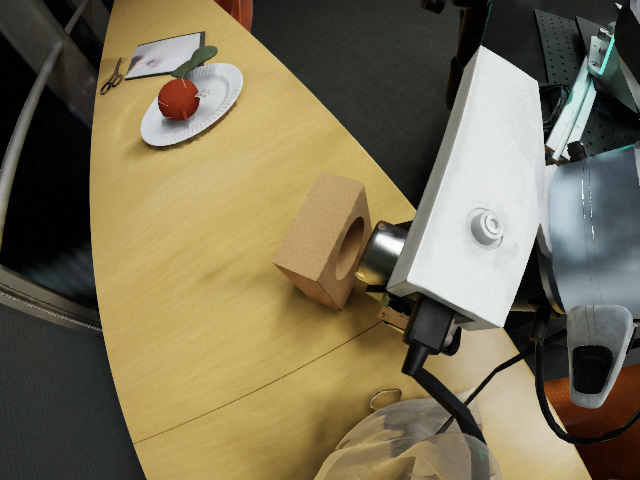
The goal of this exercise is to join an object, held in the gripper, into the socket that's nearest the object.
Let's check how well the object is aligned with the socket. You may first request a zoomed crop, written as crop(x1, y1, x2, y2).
crop(310, 180, 430, 300)
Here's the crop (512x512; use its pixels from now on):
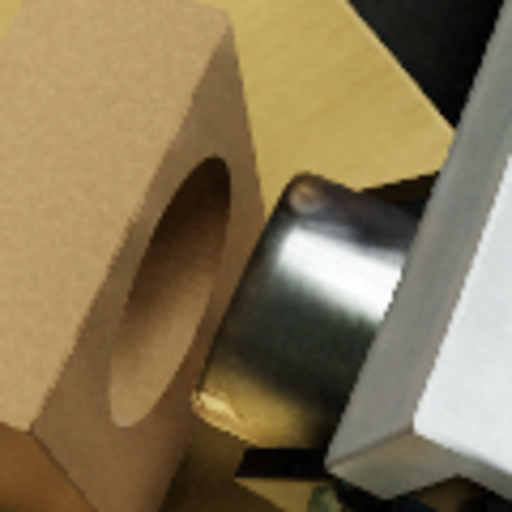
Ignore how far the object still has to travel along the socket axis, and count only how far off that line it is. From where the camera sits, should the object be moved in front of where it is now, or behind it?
in front
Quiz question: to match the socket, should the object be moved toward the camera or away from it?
Toward it
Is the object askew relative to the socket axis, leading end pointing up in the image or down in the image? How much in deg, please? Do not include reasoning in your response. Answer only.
5° up
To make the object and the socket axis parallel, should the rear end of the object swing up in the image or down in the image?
up
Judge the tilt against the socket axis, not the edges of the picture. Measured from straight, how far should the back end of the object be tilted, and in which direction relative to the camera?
10°, toward the camera
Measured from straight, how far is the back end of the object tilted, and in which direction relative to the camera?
10°, away from the camera
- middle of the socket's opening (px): (173, 292)
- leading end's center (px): (242, 288)
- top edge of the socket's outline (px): (223, 155)
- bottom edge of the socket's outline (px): (123, 429)
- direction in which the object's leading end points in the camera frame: [-0.89, -0.41, 0.19]
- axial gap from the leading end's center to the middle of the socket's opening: 10.9 mm
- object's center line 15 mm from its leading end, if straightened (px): (307, 311)
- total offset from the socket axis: 12.2 mm
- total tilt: 11°
